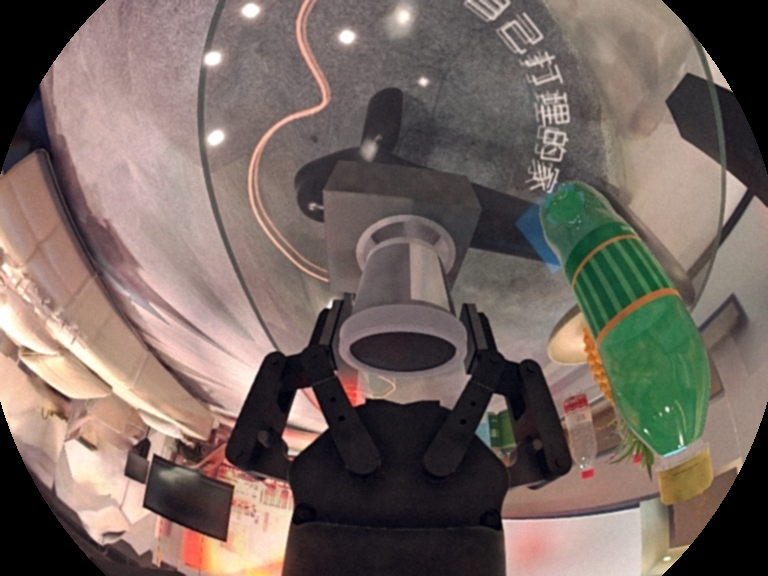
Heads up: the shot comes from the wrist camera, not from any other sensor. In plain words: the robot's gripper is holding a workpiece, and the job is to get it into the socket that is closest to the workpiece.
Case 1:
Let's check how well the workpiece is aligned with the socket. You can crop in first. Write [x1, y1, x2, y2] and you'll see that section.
[300, 170, 530, 400]
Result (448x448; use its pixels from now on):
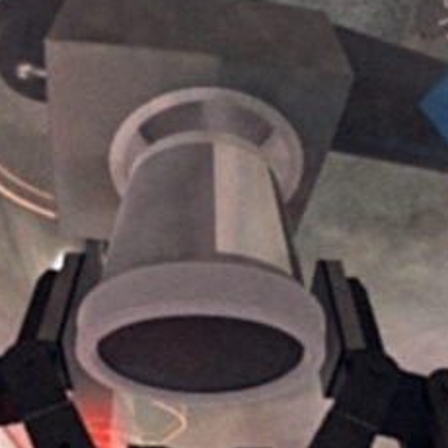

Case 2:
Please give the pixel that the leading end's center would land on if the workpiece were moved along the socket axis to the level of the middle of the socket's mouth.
[203, 169]

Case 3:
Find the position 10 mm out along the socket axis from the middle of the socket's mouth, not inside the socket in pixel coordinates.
[206, 188]

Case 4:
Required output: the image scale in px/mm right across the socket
2.8

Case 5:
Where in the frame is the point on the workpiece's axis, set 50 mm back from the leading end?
[201, 308]

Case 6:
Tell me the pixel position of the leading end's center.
[203, 182]

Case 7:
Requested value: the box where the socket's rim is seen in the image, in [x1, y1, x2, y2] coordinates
[123, 100, 289, 226]

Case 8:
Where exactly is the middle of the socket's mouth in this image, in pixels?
[206, 169]

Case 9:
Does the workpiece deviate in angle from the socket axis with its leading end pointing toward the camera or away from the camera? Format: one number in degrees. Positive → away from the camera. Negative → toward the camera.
-4.3

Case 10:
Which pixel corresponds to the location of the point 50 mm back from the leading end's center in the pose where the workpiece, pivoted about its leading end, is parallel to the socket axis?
[202, 301]

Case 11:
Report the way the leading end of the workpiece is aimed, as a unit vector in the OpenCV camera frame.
[0.06, -0.79, 0.61]

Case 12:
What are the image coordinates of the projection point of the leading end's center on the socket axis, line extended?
[206, 182]
